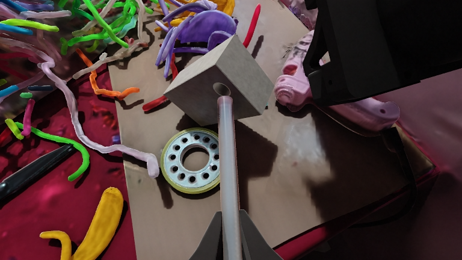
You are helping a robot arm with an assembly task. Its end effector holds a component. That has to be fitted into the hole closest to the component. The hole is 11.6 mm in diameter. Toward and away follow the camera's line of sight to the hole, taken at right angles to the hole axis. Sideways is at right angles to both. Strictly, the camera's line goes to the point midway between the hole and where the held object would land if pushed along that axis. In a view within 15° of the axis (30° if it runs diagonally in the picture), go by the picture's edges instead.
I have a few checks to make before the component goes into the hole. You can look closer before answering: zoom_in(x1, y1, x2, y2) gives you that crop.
zoom_in(170, 60, 270, 160)
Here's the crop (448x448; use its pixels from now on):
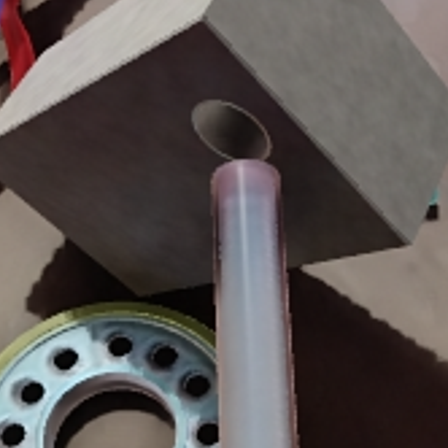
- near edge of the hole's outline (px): x=242, y=111
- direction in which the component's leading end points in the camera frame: [-0.05, -0.92, 0.39]
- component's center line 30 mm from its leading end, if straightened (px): x=151, y=346

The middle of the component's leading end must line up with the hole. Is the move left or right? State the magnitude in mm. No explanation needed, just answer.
left, 5.1 mm

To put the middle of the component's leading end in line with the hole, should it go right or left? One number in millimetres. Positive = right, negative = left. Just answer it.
-5.1
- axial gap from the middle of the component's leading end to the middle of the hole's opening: 5.0 mm
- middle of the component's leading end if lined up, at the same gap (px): x=216, y=157

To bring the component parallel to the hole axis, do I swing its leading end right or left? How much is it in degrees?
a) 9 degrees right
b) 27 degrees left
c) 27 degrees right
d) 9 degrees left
c
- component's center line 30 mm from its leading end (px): x=255, y=371
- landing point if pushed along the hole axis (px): x=259, y=153
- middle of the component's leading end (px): x=245, y=178
